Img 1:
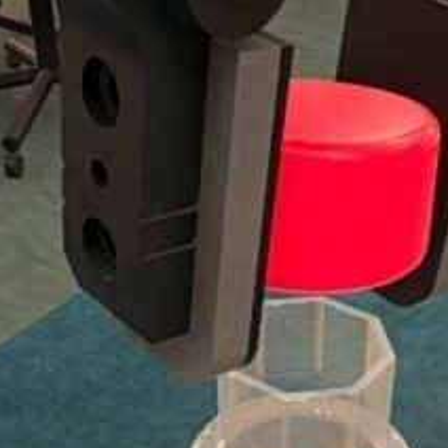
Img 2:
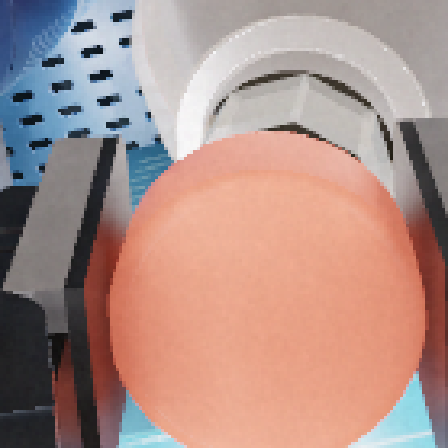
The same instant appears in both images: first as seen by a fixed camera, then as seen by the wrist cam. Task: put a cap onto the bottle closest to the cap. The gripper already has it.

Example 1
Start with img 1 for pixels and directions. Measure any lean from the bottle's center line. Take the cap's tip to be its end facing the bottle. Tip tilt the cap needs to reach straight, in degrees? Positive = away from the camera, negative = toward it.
+8.2°
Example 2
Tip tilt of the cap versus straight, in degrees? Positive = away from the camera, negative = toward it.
-8.2°
